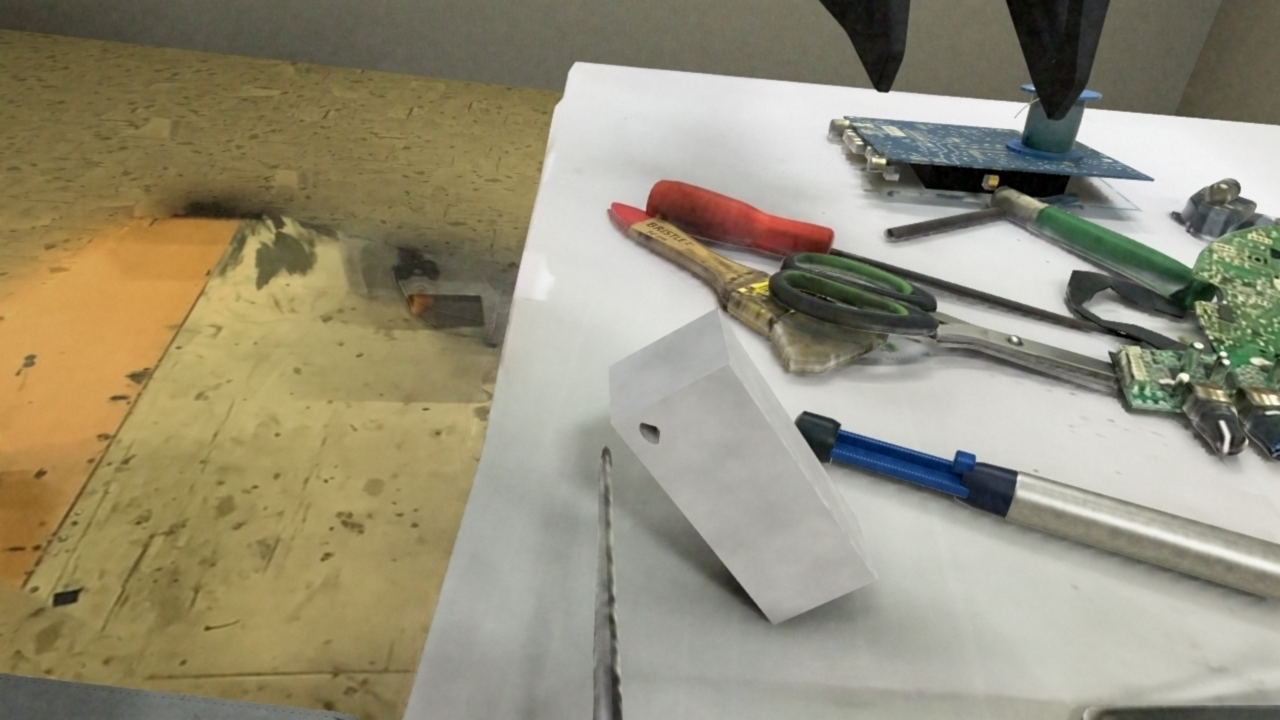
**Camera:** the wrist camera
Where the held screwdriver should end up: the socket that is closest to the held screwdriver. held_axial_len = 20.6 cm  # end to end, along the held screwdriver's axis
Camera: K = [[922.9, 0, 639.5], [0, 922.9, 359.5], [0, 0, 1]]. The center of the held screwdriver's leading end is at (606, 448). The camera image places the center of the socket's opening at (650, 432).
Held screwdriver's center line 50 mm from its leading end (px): (606, 606)
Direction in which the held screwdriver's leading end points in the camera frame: [-0.03, -0.51, 0.86]
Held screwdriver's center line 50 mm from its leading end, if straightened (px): (612, 614)

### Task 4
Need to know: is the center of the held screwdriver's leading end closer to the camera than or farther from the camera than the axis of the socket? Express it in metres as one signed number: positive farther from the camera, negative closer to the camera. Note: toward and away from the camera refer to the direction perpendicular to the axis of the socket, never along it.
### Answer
-0.0043

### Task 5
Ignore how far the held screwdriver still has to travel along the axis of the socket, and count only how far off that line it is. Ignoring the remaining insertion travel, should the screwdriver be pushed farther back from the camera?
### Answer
Yes.

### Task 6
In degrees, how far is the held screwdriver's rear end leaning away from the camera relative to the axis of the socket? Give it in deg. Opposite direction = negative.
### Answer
-3

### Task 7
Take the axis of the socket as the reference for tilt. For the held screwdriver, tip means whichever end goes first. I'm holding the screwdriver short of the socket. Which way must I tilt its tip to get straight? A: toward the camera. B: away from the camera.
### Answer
A

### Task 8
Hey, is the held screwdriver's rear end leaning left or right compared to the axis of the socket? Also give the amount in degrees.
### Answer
Left, 1°
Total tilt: 3°
